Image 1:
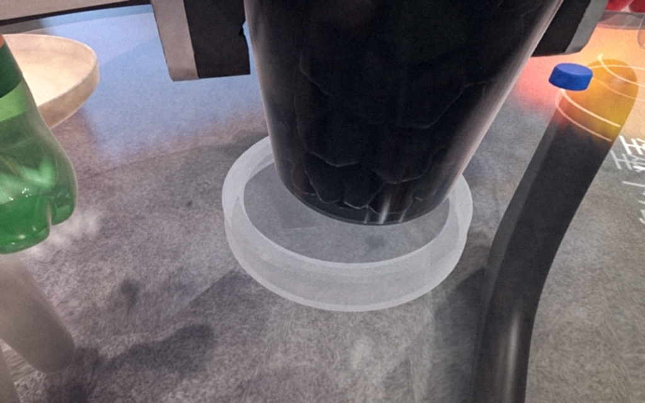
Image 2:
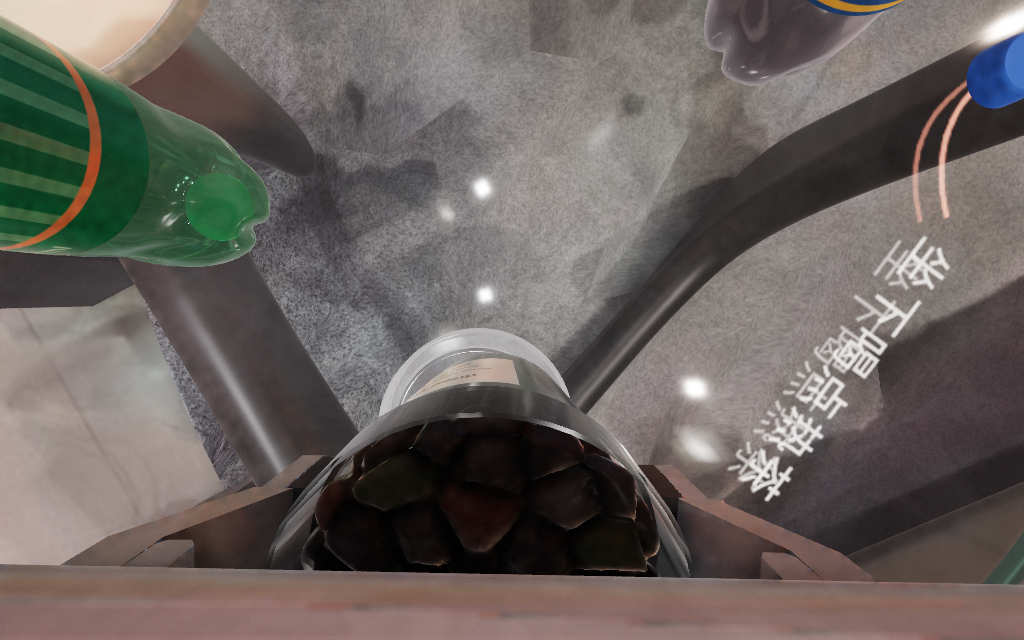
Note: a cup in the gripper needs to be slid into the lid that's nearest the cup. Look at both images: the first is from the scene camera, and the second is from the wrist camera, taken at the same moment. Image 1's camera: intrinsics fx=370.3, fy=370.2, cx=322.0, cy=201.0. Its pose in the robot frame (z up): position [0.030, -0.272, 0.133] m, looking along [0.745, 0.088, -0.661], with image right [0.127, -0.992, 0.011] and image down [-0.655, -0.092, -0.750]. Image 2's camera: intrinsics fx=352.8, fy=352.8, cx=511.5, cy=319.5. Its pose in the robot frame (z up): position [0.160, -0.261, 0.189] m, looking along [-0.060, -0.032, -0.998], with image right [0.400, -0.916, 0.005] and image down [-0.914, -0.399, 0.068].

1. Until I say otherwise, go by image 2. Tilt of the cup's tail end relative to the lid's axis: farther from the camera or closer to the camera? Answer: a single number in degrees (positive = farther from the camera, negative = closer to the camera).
4.1
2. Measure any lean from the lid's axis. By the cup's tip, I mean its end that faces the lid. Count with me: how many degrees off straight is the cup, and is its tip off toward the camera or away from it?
4.1 degrees, toward the camera.
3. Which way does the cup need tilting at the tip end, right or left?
Right
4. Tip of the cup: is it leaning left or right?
Left.
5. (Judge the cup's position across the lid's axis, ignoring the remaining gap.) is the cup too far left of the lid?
no
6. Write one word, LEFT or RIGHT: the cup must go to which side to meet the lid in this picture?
LEFT
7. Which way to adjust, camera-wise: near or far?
Far.
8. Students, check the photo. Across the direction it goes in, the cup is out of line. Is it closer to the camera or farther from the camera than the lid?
Closer
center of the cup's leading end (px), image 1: [363, 161]
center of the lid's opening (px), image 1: [346, 179]
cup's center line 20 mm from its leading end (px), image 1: [373, 98]
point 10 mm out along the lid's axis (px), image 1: [348, 150]
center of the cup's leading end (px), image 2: [494, 425]
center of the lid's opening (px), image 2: [476, 431]
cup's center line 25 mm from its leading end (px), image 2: [491, 465]
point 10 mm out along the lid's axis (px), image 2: [473, 443]
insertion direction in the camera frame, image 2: [-0.01, -0.07, 1.00]
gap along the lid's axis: 3 mm
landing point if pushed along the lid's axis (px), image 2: [494, 422]
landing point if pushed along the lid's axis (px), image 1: [362, 169]
